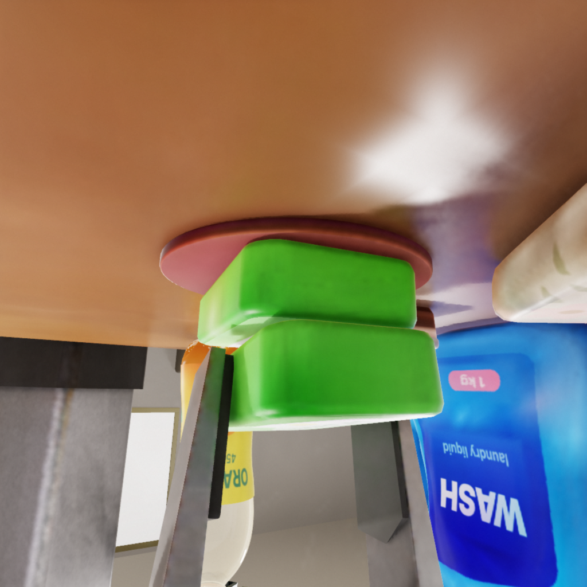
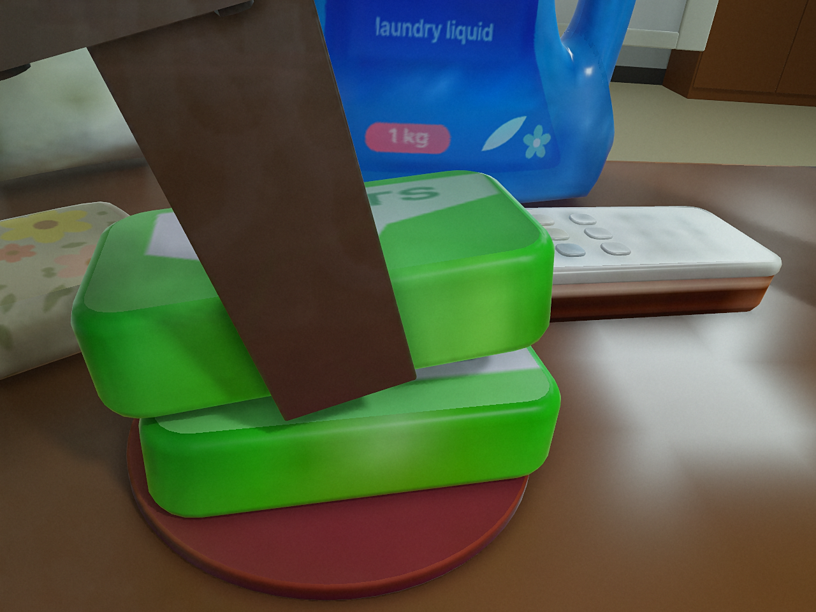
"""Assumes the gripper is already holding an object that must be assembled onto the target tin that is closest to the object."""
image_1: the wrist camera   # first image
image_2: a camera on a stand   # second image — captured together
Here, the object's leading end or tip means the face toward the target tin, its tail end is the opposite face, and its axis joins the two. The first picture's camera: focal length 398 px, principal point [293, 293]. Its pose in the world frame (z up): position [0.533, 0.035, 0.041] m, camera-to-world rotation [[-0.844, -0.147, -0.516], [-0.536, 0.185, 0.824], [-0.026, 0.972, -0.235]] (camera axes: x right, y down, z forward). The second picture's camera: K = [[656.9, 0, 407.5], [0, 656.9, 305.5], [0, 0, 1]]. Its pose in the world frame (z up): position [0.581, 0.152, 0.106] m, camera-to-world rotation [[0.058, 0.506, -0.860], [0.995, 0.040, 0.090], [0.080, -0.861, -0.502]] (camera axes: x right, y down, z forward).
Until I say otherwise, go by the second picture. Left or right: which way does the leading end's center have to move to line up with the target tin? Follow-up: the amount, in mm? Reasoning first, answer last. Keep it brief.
Leading end at [327, 320], target tin at [351, 347]
Gap along the axis ≈ 6.5 mm
Pushed straight on, it lands at [327, 345]
Its miss has a component of 24.5 px left
Scale that way ≈ 4.56 px/mm
Offset = 24.5 / 4.56 = 5.4 mm
Final answer: Right, 5.4 mm

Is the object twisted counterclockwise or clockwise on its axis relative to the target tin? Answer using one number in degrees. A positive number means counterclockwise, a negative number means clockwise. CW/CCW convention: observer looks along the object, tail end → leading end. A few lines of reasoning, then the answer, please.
Across its leading end, its midline runs from [118, 355] to [517, 288]
Matched to the target tin, that would run from [117, 356] to [516, 287]
So it's rolled about 1° clockwise
Final answer: -1

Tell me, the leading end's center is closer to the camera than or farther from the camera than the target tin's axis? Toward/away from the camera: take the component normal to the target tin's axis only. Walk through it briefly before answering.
The second picture: leading end at [327, 320], target tin at [351, 347]
The first picture: leading end at [297, 357], target tin at [287, 339]
Let g be the gap along the axis, d the offset away from the second picture's camera, and s the offset to the right in the second picture
s ≈ -5.4 mm
In the second picture it looks 5.8 mm out along the axis: 0.83 g + 0.56 d + 0.01 s = 5.8
In the first picture it looks 3.4 mm across the axis (right is positive): 0.86 d - 0.51 s = 3.4
Solving: g = 6.5 mm, d = 0.8 mm
Final answer: Farther

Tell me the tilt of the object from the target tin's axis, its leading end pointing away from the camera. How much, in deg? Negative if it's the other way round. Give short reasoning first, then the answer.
If it were straight, the object would be seen about 58° from end-on
It's seen about 58° from end-on
Its tail end leans 58 - 58 = 0°
Final answer: 0

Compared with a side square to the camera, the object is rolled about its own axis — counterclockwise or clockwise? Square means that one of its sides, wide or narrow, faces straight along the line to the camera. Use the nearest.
Counterclockwise

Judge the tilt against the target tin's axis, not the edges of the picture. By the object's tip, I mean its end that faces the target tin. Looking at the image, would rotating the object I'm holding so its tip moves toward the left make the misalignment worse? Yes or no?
No

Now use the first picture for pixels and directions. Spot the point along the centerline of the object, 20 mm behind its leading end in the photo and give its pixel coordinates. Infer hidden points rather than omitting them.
[299, 420]

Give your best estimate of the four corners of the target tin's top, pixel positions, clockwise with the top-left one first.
[194, 345], [249, 312], [430, 329], [306, 352]

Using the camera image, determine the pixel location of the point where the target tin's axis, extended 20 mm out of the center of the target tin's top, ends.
[286, 398]

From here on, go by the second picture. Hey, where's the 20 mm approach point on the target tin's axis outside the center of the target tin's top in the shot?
[355, 267]

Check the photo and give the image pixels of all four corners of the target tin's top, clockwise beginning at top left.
[158, 299], [491, 283], [577, 404], [134, 448]

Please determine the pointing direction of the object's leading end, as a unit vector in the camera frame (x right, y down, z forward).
[0.05, 0.85, 0.52]

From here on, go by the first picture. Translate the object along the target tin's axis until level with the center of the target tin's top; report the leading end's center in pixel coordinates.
[298, 337]
